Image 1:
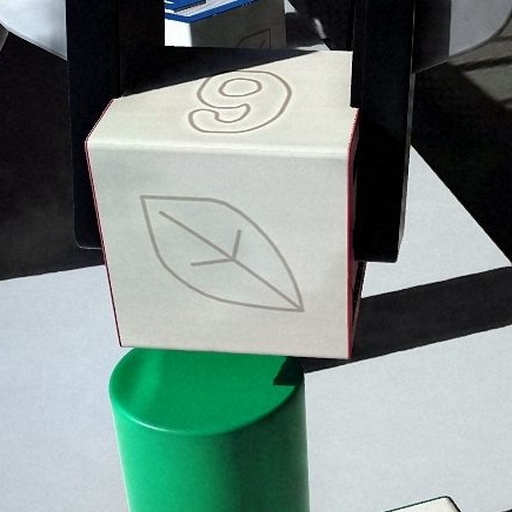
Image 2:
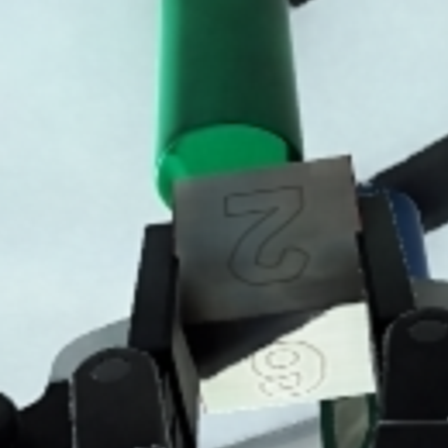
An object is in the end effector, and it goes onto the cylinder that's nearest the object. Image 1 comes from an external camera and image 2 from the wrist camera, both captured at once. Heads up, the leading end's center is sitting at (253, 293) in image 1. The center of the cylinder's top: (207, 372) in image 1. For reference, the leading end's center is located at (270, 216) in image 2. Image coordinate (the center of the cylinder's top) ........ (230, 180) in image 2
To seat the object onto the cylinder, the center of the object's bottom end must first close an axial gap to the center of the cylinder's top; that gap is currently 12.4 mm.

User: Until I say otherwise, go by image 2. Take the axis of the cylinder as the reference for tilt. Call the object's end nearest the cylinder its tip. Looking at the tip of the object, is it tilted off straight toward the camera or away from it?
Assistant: Toward

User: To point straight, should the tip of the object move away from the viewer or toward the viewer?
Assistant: away

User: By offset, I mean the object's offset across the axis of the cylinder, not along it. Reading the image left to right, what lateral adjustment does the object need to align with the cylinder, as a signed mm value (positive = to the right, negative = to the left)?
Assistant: -7.0 mm

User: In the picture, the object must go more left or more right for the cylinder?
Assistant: More left

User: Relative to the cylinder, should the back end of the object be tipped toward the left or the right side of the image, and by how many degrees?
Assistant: Toward the left side, 2 degrees

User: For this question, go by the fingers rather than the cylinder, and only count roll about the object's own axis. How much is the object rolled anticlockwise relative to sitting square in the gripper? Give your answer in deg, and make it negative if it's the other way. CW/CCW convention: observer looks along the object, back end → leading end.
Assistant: 0

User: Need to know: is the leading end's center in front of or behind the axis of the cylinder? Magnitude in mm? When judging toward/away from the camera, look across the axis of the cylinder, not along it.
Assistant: 2.9 mm in front

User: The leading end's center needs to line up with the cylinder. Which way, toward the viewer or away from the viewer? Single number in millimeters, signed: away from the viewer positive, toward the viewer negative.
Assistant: 2.9
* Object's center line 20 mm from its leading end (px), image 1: (244, 165)
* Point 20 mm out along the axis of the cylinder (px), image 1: (195, 249)
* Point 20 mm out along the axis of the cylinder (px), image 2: (233, 261)
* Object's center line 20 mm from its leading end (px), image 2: (279, 310)
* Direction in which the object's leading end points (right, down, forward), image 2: [-0.01, -0.73, 0.68]
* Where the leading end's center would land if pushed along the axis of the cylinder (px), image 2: (267, 167)
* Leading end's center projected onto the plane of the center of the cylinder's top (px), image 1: (258, 366)

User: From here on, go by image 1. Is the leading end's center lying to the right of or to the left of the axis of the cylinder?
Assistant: Right
